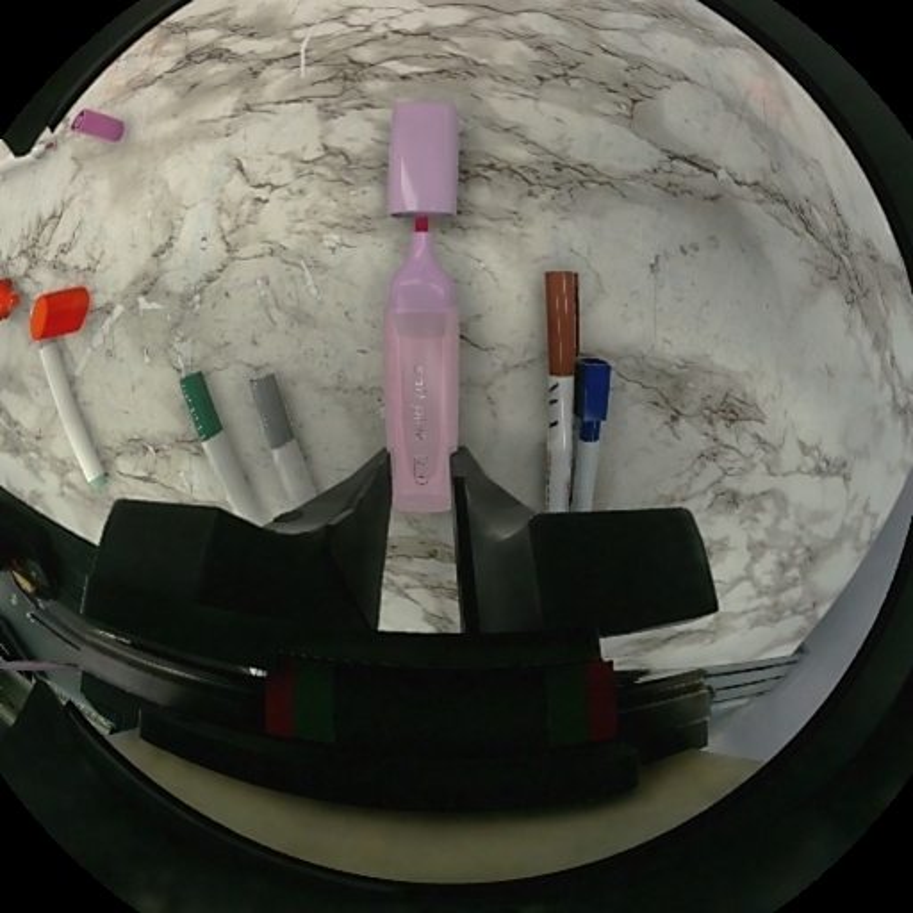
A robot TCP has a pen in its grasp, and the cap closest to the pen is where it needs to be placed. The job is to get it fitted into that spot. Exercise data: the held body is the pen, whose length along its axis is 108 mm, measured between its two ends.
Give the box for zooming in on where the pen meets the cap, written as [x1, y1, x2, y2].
[320, 170, 500, 350]
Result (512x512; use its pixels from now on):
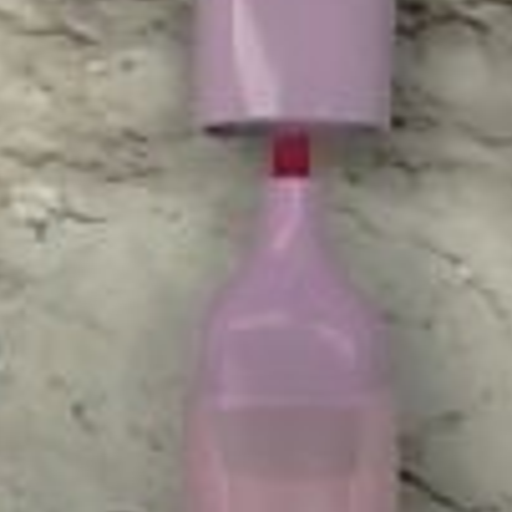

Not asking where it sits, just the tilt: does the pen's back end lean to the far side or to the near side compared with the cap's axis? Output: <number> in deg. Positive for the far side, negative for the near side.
1

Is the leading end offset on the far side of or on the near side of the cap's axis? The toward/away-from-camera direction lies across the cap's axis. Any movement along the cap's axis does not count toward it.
Near side

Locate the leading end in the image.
[292, 132]

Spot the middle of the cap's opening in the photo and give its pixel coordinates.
[292, 129]

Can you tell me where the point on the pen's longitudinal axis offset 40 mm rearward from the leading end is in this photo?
[289, 469]

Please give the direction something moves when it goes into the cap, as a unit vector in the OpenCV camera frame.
[0.03, -0.89, -0.46]

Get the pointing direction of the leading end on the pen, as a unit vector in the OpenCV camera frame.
[0.02, -0.88, -0.47]

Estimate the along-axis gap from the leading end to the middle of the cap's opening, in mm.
2.5 mm

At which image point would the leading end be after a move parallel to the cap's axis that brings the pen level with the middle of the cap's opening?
[292, 111]
